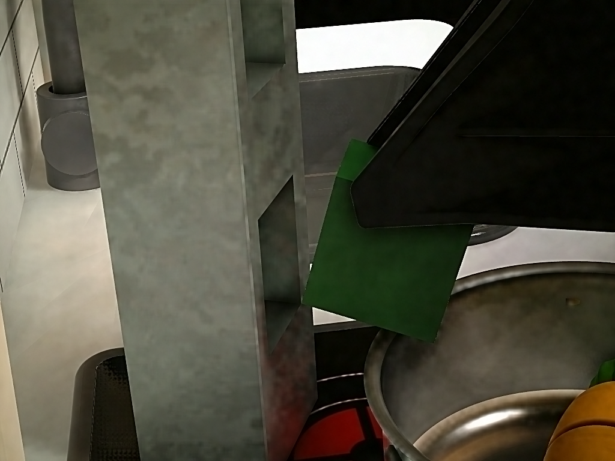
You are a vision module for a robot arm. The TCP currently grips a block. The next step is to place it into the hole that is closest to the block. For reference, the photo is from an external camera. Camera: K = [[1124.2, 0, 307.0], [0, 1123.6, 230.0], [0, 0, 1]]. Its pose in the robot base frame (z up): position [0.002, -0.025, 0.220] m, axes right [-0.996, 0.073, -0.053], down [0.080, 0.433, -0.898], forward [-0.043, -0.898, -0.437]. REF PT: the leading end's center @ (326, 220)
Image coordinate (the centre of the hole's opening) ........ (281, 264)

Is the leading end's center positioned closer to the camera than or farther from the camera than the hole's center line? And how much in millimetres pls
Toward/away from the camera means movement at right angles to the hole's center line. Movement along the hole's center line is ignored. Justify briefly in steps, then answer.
Leading end at (326, 220), hole at (281, 264)
Gap along the axis ≈ 17.4 mm
Pushed straight in, it lands at (265, 215)
Its miss has a component of 19.7 px closer to the camera
Scale that way ≈ 1.1 px/mm
Offset = 19.7 / 1.1 = 17.9 mm
Answer: closer, 17.9 mm

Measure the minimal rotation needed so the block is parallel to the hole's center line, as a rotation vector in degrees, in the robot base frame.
[6, 15, -6]

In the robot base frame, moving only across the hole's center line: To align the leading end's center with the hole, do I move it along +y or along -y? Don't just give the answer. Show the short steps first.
Move down in the image ≈ 13.5 mm, along [0.17, 0.44, -0.88]
Move farther from the camera ≈ 17.9 mm, along [-0.32, -0.83, -0.47]
y: 13.5 × 0.44 + 17.9 × -0.83 = -8.9 mm
Answer: -y

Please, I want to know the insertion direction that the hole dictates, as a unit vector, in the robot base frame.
[0.93, -0.36, 0.00]

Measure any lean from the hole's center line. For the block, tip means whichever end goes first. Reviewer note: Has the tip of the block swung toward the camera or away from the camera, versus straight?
The tip has swung 13° toward the camera.

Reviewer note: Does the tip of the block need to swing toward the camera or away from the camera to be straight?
The tip needs to swing 13° away from the camera.

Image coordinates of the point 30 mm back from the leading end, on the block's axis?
(433, 251)

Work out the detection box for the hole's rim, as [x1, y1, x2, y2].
[257, 174, 301, 357]

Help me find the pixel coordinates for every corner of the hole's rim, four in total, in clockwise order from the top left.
(292, 174), (301, 303), (268, 357), (257, 220)

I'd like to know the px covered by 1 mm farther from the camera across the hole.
1.0

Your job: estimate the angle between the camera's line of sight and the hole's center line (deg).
72 degrees

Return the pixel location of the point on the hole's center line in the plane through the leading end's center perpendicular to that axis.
(339, 270)
